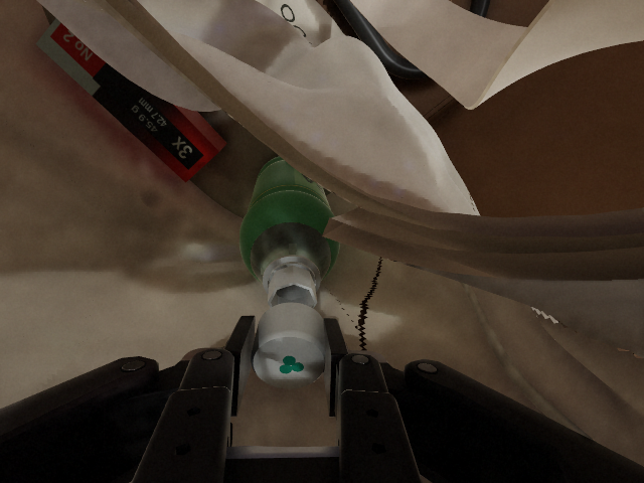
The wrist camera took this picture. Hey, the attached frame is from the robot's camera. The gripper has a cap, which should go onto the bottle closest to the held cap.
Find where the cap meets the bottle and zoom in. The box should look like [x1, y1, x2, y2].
[200, 270, 340, 410]
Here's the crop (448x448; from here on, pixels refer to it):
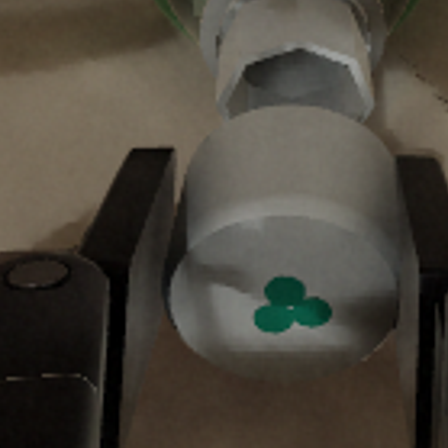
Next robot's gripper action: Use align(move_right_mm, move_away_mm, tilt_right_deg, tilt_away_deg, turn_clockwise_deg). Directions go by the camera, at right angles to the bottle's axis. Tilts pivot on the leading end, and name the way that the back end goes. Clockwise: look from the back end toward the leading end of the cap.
align(0.6, 0.3, 4, 2, 0)
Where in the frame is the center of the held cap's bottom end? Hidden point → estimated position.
[293, 193]
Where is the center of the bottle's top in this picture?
[295, 105]
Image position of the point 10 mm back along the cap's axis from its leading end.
[288, 247]
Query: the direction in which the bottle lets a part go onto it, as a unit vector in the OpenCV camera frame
[-0.10, -0.46, 0.88]
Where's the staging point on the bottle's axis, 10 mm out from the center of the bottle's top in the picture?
[296, 149]
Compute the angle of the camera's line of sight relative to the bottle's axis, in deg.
38.8
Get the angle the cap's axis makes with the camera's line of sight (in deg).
41.6
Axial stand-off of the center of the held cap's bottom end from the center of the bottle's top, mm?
19 mm
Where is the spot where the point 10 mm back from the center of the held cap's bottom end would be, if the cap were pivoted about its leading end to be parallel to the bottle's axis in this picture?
[294, 249]
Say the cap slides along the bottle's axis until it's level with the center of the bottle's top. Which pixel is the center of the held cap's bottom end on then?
[291, 104]
